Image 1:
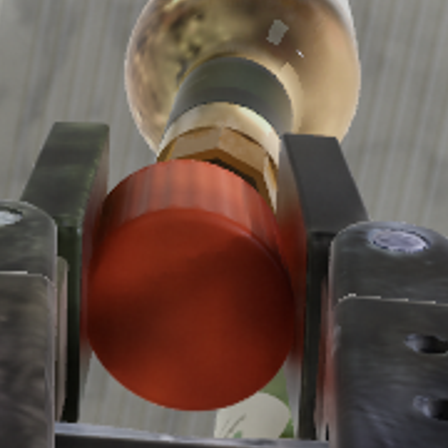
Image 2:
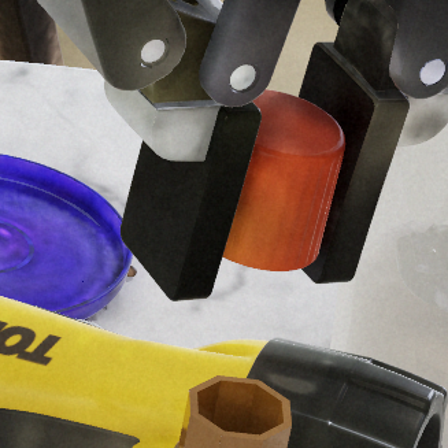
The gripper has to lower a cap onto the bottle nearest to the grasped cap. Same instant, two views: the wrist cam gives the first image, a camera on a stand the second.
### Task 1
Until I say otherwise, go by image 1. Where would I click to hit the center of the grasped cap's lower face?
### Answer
(186, 250)
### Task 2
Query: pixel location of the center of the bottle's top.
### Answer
(210, 211)
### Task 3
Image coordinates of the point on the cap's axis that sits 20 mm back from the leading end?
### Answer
(189, 325)
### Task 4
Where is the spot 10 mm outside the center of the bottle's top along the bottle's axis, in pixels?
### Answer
(205, 235)
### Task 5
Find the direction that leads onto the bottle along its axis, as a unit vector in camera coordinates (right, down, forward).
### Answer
[0.17, -0.11, 0.98]
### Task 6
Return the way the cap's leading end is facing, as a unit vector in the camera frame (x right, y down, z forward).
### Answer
[0.07, -0.14, 0.99]
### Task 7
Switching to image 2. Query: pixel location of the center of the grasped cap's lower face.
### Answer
(251, 233)
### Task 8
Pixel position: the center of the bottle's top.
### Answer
(240, 407)
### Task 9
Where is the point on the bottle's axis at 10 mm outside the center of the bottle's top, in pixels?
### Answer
(249, 360)
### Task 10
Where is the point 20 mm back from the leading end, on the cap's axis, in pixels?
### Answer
(284, 132)
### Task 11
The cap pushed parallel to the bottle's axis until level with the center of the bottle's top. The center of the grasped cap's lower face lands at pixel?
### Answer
(220, 388)
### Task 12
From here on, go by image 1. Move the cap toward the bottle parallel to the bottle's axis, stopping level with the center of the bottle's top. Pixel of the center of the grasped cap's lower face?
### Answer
(207, 170)
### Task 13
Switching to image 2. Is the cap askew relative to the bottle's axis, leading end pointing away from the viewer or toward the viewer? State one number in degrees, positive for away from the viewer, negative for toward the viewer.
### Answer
-2
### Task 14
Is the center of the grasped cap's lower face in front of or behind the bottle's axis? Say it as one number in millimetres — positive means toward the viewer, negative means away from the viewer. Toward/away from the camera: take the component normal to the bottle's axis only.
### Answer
-4.5
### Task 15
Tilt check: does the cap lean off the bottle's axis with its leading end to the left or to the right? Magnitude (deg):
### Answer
Left, 6 degrees
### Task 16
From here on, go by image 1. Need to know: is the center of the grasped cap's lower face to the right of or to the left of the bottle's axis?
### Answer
Left
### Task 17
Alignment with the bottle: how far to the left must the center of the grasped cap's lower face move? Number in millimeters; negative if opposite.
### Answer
-1.8
